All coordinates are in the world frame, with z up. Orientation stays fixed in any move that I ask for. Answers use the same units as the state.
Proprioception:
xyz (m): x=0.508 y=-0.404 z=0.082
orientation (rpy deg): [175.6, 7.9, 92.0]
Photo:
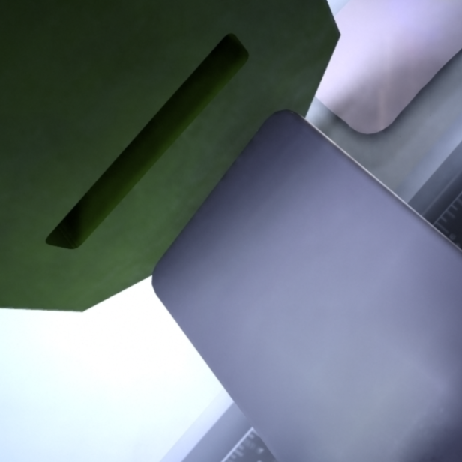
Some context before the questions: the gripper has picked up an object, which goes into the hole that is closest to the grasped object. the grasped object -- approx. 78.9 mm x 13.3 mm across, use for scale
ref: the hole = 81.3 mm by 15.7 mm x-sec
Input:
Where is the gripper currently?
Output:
x=0.508 y=-0.404 z=0.082
